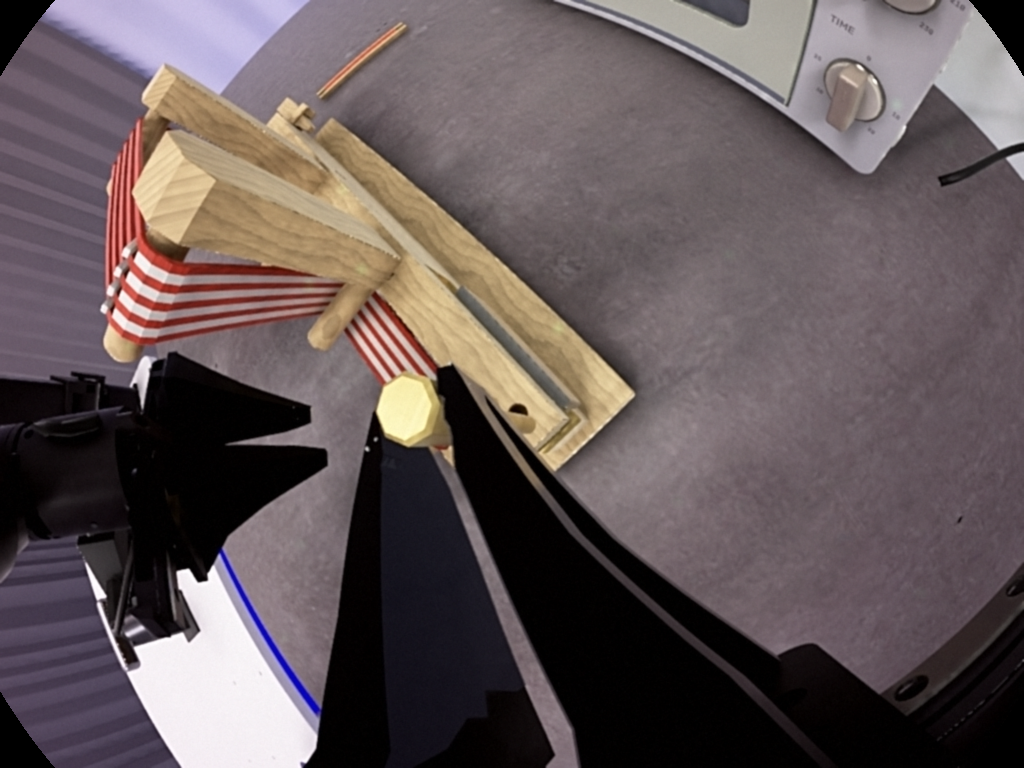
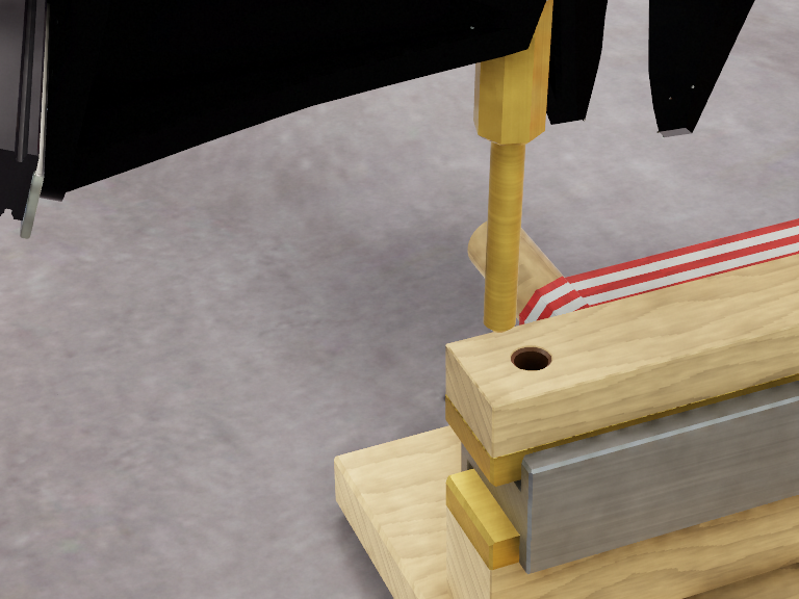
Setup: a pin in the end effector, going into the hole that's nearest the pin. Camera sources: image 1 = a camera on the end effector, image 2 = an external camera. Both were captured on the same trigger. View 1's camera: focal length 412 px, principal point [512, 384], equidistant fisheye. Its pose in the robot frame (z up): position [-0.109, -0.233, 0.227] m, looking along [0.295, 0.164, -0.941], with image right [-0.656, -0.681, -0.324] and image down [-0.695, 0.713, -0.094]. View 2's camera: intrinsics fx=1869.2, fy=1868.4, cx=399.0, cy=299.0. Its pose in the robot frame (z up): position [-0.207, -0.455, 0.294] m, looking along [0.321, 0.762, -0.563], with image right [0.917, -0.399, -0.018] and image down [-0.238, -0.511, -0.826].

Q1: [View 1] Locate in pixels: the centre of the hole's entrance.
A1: [517, 413]
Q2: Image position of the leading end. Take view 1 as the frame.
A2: [528, 425]
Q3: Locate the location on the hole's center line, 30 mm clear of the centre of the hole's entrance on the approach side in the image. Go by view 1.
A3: [486, 411]
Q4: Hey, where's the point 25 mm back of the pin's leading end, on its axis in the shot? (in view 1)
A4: [504, 422]
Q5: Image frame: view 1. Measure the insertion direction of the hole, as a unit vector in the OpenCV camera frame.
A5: [0.32, 0.09, 0.94]
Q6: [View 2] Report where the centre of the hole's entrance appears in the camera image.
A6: [531, 358]
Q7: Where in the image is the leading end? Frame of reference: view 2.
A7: [499, 327]
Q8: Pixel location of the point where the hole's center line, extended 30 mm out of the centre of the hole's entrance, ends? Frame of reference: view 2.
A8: [534, 223]
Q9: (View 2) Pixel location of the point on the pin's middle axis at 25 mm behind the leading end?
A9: [504, 214]
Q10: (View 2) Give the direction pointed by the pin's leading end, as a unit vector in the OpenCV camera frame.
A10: [-0.01, 0.80, 0.59]
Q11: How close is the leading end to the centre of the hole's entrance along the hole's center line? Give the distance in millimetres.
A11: 10.8 mm
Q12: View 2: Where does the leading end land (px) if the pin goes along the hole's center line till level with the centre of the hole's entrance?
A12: [498, 375]
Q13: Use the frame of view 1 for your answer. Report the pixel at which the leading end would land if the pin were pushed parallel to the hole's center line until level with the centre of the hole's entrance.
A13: [536, 425]
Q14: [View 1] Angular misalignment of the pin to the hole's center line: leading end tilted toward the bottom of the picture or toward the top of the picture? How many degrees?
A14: 2° down
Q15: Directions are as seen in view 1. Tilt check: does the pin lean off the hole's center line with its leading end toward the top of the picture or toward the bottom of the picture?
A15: Down
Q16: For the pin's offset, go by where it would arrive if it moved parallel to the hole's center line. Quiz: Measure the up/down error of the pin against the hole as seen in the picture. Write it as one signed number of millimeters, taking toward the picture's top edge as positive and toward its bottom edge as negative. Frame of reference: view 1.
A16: -3.9 mm
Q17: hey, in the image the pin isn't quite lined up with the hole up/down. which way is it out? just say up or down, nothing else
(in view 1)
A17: down
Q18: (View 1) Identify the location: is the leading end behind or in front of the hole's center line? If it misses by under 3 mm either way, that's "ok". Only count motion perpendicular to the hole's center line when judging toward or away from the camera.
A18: In front
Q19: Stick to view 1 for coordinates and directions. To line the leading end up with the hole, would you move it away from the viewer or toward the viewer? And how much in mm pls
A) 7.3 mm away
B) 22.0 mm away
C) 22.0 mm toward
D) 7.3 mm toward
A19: A
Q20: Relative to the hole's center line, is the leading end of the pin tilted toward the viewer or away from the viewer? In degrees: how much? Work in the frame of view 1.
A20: 1° away
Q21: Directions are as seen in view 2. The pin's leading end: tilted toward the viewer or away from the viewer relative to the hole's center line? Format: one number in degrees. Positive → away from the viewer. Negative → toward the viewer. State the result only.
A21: 2
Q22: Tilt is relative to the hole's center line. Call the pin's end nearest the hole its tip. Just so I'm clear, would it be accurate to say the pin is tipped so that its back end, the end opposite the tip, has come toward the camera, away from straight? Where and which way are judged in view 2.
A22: Yes
